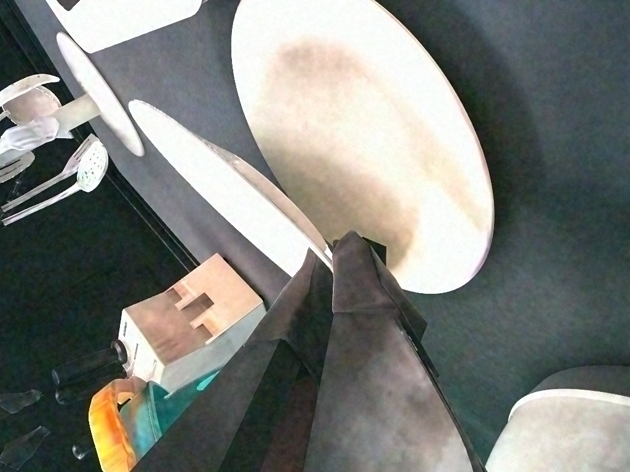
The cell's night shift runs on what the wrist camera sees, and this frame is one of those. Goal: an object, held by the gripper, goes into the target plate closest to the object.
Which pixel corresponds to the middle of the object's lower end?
[271, 204]

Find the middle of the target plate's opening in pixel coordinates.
[336, 160]

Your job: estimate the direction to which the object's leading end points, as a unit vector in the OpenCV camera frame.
[0.65, -0.73, 0.19]

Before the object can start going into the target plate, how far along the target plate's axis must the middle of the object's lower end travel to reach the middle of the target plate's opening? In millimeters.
17 mm

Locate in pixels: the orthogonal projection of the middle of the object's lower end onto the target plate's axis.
[293, 192]

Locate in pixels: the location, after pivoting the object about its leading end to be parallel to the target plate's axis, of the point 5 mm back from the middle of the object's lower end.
[259, 213]

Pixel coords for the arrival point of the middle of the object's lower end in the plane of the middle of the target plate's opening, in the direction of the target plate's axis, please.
[309, 177]

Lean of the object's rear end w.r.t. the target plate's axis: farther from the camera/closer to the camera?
Farther

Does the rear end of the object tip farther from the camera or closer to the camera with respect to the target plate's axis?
Farther

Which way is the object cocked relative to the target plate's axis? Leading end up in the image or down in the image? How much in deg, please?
11° up

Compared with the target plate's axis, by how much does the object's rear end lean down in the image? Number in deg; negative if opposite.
11

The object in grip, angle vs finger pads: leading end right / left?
Right

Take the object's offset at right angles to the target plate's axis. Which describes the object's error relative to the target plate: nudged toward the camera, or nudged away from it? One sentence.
It's nudged away from the camera.

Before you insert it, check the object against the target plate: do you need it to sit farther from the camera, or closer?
Closer

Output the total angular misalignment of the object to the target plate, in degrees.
13
